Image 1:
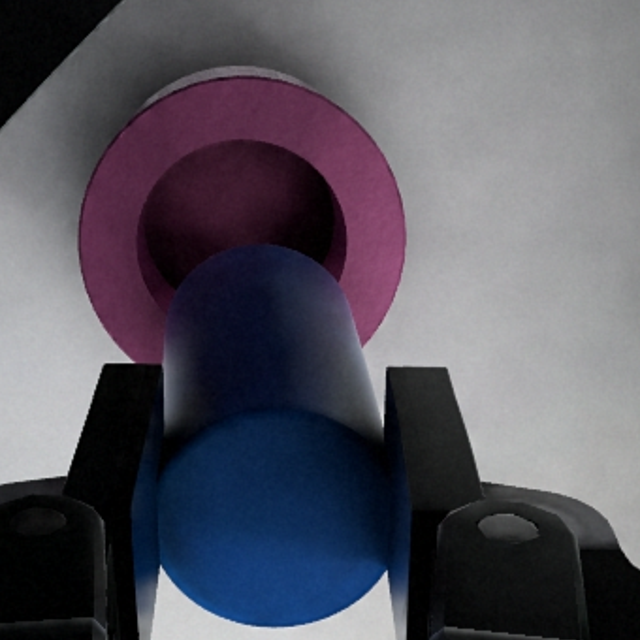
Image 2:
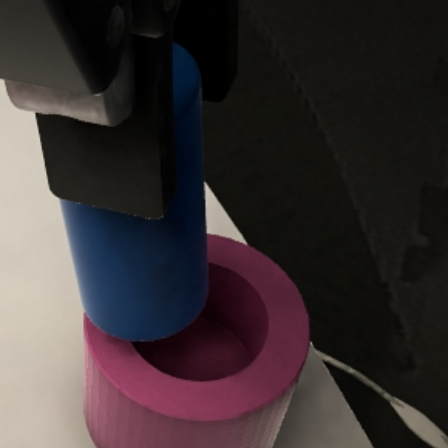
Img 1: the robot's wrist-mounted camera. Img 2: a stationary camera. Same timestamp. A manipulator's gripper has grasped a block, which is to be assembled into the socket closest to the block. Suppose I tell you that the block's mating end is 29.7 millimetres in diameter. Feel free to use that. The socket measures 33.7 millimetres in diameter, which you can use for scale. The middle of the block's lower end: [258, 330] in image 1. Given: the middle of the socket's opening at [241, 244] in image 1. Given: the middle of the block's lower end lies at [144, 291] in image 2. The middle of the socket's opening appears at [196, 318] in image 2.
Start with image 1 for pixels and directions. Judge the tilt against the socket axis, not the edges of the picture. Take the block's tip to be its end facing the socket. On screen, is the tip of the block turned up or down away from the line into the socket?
up
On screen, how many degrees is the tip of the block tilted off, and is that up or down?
8.1°, up
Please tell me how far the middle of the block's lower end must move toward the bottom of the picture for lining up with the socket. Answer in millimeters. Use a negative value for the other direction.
-12.4
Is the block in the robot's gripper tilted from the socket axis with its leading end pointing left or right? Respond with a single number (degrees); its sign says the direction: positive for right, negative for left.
0.3
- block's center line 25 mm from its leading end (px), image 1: [263, 396]
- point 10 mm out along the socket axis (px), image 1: [242, 255]
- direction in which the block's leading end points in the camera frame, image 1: [0.03, -0.41, 0.91]
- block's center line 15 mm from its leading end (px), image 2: [139, 248]
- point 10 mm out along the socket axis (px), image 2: [201, 293]
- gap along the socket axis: 7.3 mm
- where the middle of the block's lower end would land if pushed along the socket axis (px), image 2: [142, 309]
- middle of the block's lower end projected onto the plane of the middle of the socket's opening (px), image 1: [257, 320]
